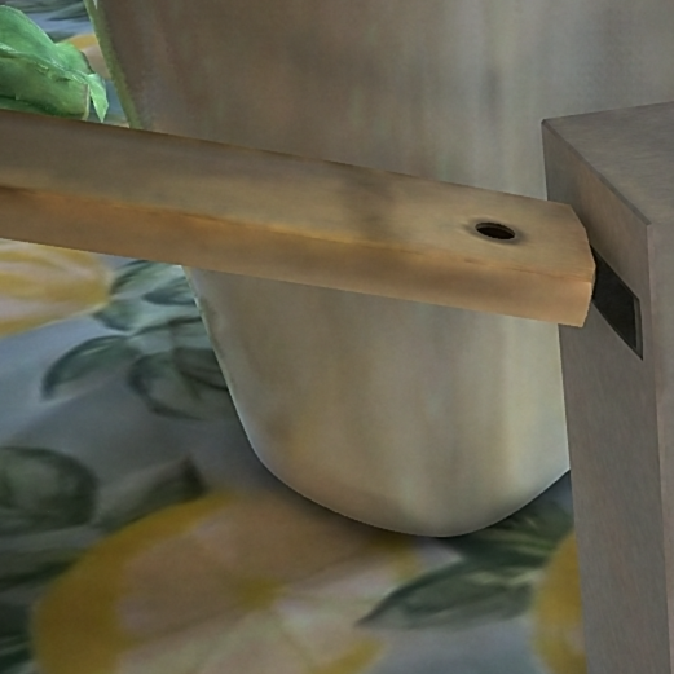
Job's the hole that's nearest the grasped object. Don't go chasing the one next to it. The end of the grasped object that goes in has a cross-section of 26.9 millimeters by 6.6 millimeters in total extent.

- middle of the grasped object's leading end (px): [588, 266]
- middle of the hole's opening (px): [604, 289]
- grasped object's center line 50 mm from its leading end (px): [187, 200]
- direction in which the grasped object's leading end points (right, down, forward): [0.96, 0.14, 0.23]
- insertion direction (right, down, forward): [0.95, -0.18, 0.24]
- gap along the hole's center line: 2.8 mm
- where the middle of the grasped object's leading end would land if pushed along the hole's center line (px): [609, 263]
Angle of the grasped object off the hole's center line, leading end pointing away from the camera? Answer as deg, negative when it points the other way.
-2
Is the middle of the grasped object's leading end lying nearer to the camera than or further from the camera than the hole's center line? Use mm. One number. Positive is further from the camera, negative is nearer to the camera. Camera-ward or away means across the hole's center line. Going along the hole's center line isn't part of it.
-5.1
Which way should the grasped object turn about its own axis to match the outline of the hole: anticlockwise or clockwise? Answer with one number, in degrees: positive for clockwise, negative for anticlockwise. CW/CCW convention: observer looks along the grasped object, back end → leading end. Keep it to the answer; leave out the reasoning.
-5
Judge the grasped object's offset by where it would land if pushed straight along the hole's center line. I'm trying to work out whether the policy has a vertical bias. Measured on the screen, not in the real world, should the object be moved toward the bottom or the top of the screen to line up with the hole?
Bottom
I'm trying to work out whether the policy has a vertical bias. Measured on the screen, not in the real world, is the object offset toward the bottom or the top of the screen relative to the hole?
Top
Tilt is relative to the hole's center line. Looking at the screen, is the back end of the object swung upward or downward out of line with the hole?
upward
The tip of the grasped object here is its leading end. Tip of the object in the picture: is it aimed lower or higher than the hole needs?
lower
